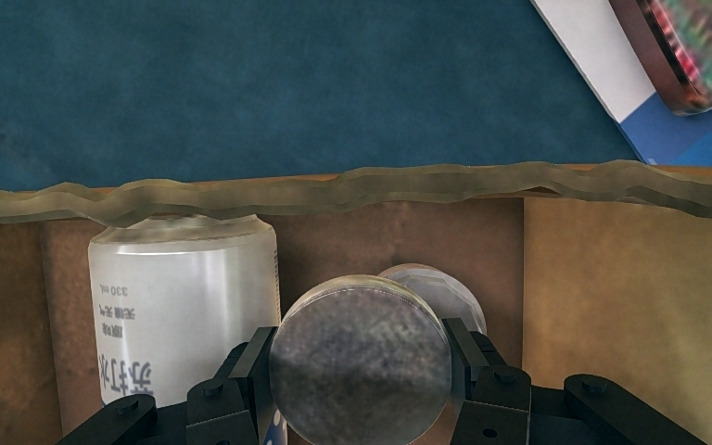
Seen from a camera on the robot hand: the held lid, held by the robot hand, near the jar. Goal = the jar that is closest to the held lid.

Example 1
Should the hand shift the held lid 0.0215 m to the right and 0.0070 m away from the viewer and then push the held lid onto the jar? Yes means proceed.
No. Swing the held lid's rear end 4° toward the viewer, pivoting on its leading end. Then make that move, and push it straight on.
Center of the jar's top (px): [420, 343]
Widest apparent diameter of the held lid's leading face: 172 px
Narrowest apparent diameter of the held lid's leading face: 160 px
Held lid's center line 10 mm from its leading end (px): [360, 371]
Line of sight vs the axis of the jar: 22°
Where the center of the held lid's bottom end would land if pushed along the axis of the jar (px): [361, 333]
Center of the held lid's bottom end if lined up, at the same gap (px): [428, 368]
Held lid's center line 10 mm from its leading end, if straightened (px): [359, 369]
